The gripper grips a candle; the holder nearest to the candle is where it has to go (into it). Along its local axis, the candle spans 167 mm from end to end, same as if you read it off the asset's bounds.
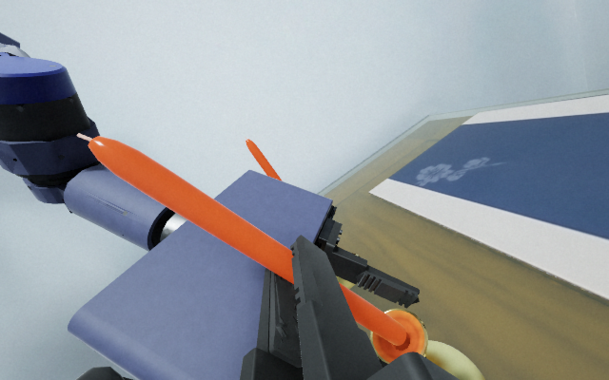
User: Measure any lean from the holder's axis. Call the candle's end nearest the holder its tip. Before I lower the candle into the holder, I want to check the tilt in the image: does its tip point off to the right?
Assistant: Yes
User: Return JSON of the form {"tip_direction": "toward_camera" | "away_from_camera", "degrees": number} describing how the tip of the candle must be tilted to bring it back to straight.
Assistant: {"tip_direction": "toward_camera", "degrees": 4.3}
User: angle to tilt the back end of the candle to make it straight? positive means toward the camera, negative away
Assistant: -4.3°
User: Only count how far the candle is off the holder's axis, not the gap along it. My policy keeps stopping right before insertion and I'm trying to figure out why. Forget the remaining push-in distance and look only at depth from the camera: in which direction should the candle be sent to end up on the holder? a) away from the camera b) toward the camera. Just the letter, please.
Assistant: a
